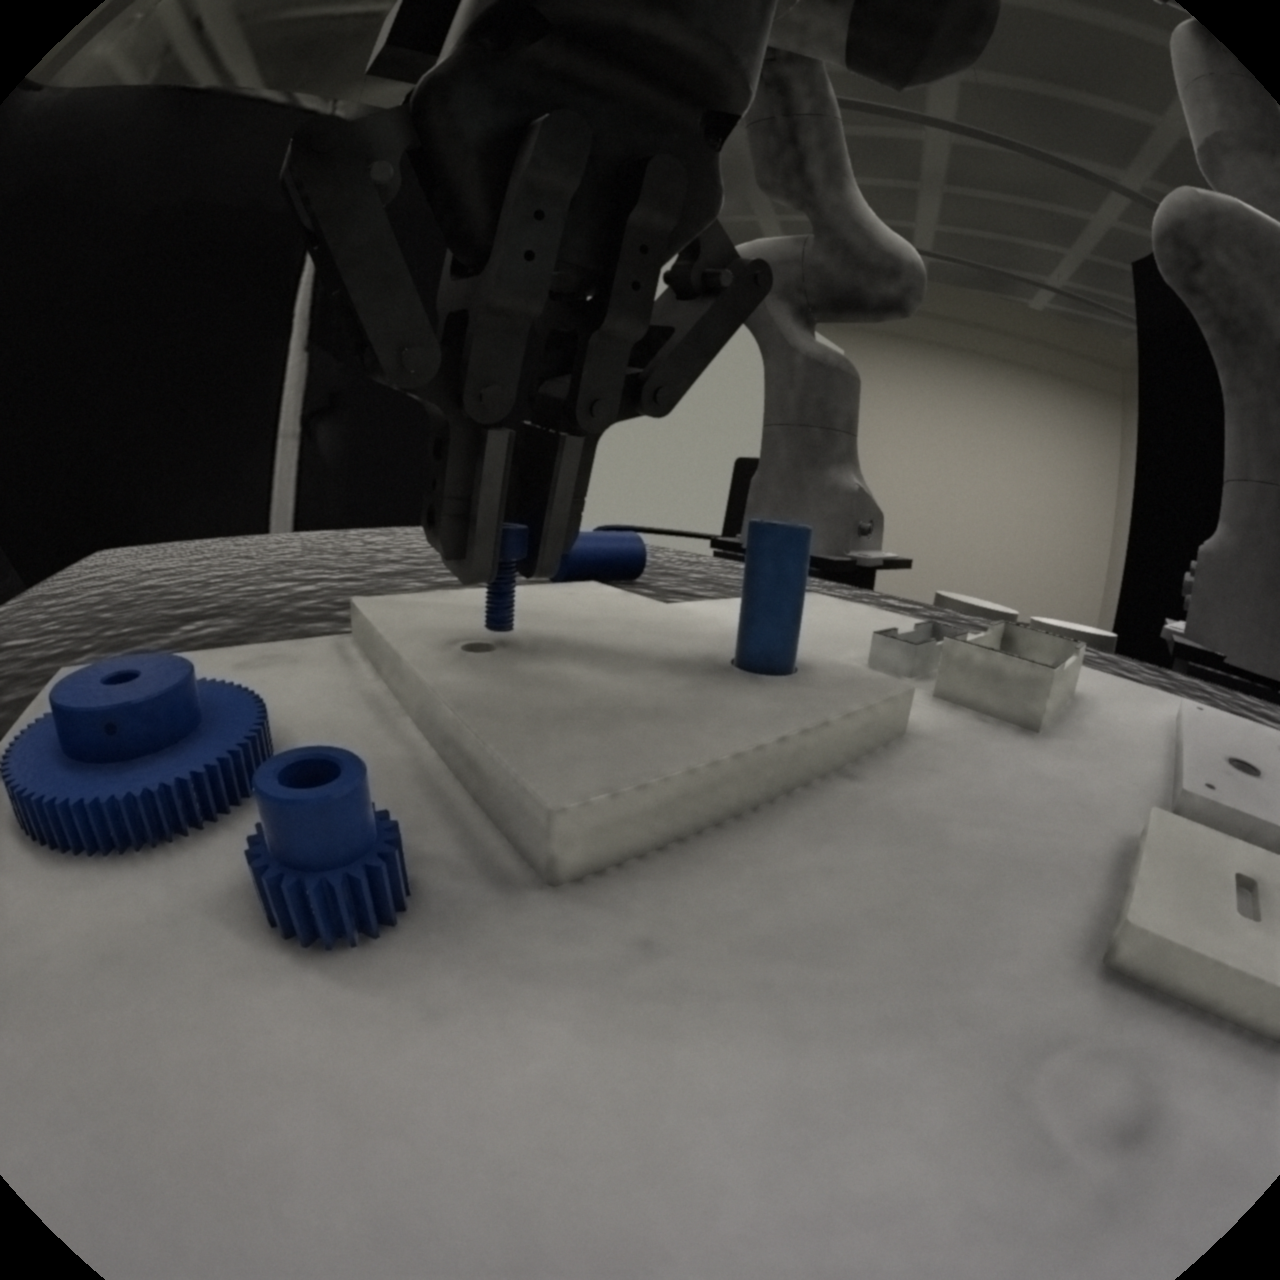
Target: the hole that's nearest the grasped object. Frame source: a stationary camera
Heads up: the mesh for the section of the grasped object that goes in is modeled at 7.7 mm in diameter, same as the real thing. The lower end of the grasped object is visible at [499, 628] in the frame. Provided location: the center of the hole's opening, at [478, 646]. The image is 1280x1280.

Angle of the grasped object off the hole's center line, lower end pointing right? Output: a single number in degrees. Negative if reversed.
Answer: -1
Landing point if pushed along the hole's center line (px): [499, 641]
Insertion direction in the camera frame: [-0.07, 0.96, 0.26]

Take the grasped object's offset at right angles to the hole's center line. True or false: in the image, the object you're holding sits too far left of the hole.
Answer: False

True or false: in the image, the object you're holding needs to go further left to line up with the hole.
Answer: True

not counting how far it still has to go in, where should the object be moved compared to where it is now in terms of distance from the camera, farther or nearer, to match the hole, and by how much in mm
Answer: nearer, 5.3 mm
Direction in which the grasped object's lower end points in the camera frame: [-0.10, 0.96, 0.27]
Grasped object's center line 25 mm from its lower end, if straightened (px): [501, 531]
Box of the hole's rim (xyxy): [461, 642, 496, 652]
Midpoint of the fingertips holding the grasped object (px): [499, 541]
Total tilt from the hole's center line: 2°
